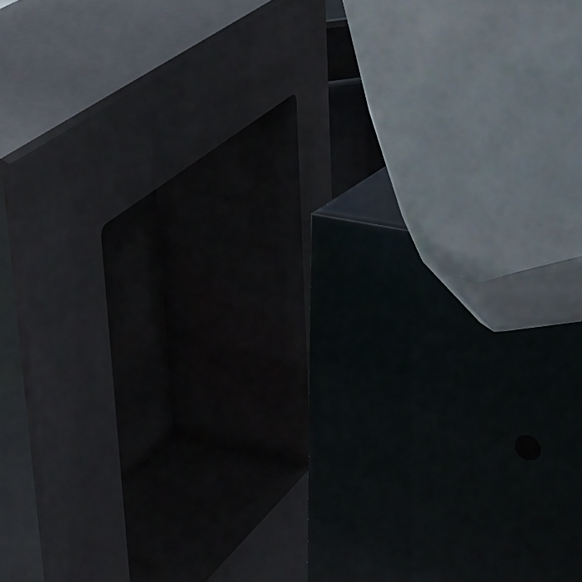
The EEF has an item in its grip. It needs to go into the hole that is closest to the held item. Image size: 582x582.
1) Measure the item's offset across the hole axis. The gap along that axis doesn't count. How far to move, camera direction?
4 mm toward the camera.

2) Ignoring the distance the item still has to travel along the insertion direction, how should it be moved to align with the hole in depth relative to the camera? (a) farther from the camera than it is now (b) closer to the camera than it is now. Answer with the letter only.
b

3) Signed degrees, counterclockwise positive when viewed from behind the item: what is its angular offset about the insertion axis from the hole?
-5

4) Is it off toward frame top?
Yes

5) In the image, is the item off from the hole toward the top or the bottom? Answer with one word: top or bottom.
top

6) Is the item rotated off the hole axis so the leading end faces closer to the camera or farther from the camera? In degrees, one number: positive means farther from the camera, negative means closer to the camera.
0

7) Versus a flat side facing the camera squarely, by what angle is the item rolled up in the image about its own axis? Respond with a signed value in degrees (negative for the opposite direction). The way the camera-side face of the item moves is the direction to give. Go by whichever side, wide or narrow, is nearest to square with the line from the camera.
-25

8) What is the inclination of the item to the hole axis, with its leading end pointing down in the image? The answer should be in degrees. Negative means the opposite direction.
-1
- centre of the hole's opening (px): [219, 362]
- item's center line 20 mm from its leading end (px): [502, 391]
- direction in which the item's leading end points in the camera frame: [-0.86, -0.14, 0.50]
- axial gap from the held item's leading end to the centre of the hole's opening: 29 mm
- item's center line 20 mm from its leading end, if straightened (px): [503, 390]
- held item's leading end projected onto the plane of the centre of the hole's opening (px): [236, 336]
